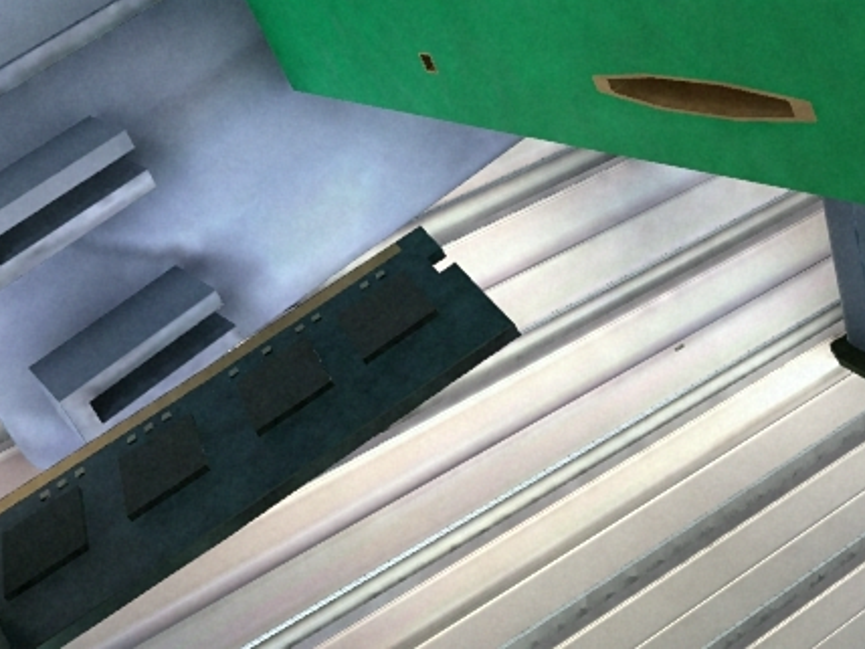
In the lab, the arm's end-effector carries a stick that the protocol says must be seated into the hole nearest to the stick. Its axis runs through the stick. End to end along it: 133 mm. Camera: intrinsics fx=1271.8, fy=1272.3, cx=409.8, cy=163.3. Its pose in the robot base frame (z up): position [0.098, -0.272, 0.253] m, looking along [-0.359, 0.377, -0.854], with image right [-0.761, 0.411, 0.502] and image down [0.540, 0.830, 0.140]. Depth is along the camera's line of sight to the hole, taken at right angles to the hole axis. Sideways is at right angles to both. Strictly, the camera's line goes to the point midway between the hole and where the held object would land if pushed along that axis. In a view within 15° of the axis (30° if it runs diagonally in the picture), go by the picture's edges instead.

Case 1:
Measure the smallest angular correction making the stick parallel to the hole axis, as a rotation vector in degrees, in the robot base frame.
[0, -14, -4]
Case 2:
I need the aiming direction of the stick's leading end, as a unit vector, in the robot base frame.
[-0.97, -0.06, 0.25]
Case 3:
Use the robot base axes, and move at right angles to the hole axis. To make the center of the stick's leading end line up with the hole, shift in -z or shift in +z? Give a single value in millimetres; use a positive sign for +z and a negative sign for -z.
-2.3
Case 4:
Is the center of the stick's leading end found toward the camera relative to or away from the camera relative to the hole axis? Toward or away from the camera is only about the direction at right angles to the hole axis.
toward
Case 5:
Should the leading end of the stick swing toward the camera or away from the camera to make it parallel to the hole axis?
away
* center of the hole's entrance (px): [693, 96]
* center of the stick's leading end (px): [466, 274]
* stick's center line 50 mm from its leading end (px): [70, 535]
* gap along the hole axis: 38.3 mm
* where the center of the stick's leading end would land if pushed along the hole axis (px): [703, 91]
